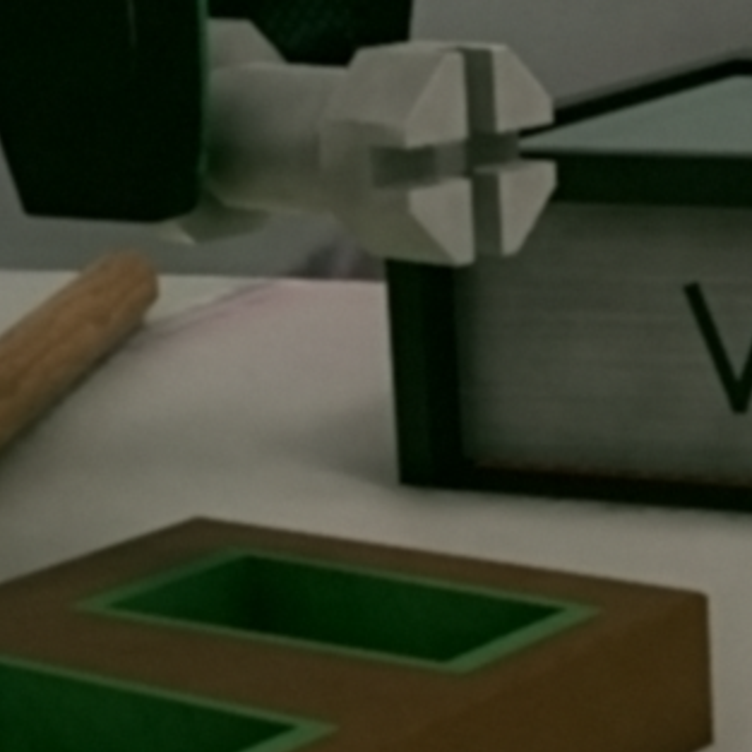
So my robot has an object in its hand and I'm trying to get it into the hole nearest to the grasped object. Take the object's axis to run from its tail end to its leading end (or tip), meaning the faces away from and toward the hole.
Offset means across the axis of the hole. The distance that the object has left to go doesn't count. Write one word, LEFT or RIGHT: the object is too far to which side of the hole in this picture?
RIGHT
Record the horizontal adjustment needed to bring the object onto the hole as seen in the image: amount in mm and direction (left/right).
2.1 mm left
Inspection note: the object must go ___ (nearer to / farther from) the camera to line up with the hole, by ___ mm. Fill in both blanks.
Farther from, 7.4 mm
